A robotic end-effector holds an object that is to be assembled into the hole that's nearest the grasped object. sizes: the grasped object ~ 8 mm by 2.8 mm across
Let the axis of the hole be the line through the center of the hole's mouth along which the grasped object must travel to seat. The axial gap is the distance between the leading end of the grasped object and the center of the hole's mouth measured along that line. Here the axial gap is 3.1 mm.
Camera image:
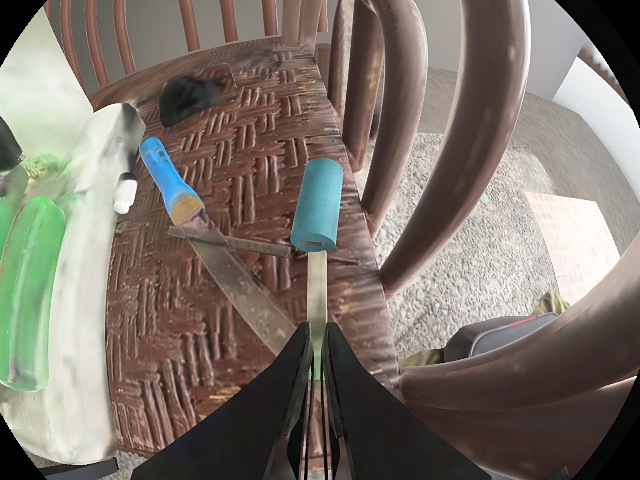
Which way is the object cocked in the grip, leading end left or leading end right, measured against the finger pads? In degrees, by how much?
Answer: 0 degrees
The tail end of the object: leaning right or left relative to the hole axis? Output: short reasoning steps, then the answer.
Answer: Leading end at (317, 252)
50 mm back along its center line: (317, 365)
If it were straight, that would be at (301, 364)
The difference has a component of 16.0 px right
At about 2.48 px/mm, that's 16.0 / 2.48 = 6.5 mm
Its tail end leans asin(6.5 / 50) = 7° that way, so its leading end points left
Final answer: right
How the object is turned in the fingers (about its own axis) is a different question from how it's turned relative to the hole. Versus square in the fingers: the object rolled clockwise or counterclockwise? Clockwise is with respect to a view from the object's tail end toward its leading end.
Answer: counterclockwise
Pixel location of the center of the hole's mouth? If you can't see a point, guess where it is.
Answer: (312, 243)
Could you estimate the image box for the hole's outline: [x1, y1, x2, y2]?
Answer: [302, 240, 322, 246]
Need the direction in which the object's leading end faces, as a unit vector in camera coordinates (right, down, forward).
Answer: [0.00, -0.90, 0.45]
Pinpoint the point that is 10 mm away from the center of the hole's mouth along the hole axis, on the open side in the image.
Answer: (309, 263)
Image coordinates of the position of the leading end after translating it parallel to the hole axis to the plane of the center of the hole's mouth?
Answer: (318, 246)
